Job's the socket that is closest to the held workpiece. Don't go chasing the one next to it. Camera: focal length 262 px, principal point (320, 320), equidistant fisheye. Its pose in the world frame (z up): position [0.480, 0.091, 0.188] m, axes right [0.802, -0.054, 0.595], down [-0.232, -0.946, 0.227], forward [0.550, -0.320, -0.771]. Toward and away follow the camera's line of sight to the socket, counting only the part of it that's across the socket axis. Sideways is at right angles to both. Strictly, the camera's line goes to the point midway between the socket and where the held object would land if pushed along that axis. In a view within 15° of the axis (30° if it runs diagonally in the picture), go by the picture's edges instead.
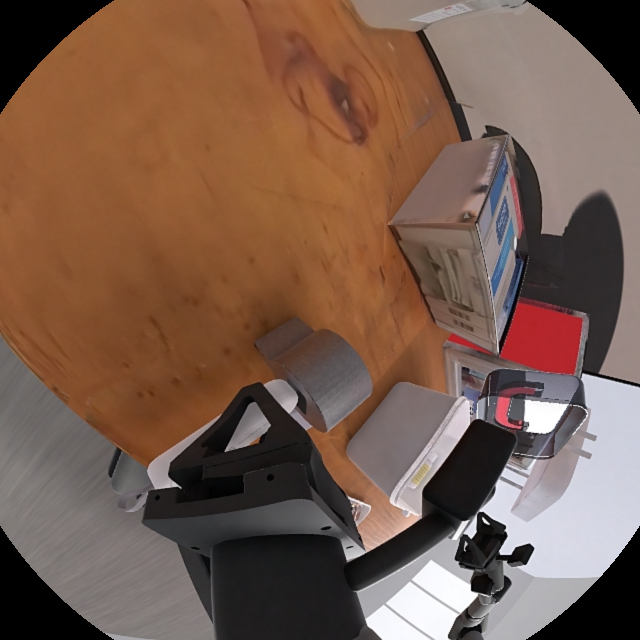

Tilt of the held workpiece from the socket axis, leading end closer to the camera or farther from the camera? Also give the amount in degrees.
Farther, 1°
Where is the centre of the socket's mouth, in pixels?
(297, 398)
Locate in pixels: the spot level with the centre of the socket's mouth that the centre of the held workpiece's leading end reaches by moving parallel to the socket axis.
(292, 389)
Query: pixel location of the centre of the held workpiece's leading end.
(292, 389)
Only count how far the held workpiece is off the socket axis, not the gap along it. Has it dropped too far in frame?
No
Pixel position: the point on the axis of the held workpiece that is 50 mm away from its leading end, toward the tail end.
(234, 431)
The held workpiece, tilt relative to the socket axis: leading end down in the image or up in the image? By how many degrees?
Up, 1°
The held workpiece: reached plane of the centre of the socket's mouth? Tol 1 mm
Yes
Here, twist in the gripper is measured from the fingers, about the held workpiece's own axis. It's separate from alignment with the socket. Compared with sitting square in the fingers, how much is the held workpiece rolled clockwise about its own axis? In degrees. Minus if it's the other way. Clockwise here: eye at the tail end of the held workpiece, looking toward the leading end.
29
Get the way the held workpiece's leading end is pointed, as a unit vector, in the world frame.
[0.96, 0.28, -0.03]
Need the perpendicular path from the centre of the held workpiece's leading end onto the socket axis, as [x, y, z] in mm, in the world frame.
[2.3, -7.9, 1.1]
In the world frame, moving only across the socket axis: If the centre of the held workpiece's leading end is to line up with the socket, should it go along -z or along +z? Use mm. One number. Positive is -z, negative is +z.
-1
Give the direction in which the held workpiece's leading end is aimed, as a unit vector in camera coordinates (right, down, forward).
[0.74, -0.49, 0.46]
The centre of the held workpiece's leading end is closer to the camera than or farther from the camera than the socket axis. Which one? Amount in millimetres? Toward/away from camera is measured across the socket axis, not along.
Can't tell exactly from this view: somewhere between 15 mm closer and 1 mm closer. I'd look again from closer, or from another side.
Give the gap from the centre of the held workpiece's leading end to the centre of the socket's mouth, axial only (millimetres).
0 mm
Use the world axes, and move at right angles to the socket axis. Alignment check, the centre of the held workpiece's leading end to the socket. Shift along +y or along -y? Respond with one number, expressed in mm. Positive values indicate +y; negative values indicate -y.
-8
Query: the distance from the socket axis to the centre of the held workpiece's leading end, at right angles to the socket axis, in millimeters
8 mm
